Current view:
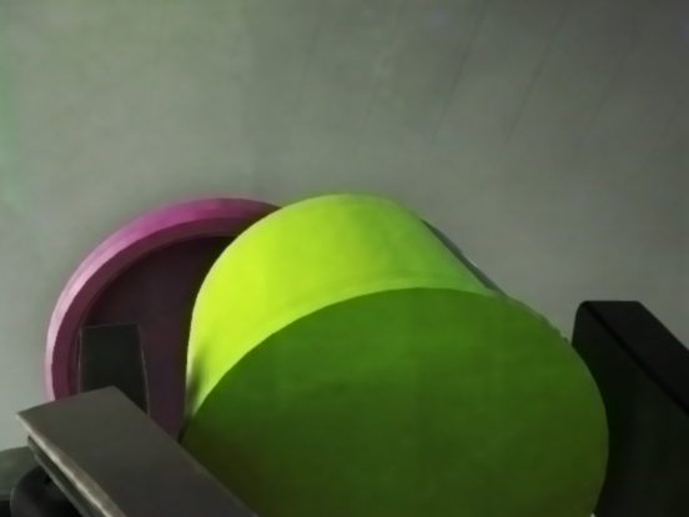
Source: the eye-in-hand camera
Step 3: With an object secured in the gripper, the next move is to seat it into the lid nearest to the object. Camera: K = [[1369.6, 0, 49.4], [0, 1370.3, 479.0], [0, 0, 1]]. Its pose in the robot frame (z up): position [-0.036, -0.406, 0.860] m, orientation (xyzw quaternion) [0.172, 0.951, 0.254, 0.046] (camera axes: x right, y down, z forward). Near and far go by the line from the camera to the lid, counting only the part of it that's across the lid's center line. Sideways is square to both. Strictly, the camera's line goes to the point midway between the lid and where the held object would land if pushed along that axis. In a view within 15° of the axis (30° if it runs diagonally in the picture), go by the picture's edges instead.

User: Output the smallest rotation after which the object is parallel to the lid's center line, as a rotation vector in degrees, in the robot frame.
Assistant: [-2, 1, 0]
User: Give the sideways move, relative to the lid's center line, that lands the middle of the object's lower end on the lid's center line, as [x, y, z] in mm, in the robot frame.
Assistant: [17.8, 8.8, 0.0]
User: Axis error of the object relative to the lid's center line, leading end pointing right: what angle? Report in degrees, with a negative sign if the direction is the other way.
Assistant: -1
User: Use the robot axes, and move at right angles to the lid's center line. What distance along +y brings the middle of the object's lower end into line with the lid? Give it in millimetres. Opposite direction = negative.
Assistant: 9
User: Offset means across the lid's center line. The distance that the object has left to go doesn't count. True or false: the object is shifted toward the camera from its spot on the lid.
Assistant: True
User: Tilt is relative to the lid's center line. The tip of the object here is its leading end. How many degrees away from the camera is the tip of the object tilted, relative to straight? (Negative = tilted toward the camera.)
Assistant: 2°
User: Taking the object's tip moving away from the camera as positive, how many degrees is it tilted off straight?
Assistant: 2°
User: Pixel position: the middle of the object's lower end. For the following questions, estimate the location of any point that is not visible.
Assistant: [325, 319]
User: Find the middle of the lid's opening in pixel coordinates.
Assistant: [208, 363]
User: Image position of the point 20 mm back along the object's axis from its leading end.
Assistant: [353, 377]
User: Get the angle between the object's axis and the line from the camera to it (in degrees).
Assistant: 24
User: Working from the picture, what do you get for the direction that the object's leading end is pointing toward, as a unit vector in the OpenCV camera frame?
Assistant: [0.00, -0.47, 0.88]
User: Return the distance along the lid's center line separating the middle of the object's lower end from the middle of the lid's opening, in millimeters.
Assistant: 17
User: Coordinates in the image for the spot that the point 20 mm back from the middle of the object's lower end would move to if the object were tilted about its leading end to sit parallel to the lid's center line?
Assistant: [353, 382]
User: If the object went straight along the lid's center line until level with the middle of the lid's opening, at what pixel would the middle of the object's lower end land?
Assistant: [305, 274]
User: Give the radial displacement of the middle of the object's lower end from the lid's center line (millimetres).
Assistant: 20
